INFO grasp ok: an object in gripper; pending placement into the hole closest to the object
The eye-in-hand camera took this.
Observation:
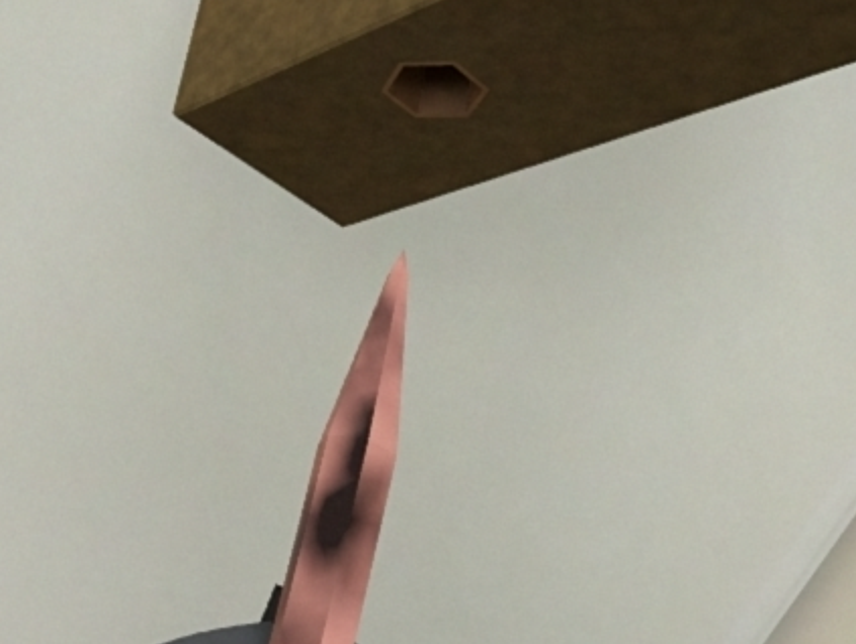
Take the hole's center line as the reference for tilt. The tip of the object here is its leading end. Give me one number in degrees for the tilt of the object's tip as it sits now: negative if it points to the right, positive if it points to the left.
-3.2°
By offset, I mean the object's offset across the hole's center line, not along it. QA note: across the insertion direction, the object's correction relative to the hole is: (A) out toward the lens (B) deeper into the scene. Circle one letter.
B
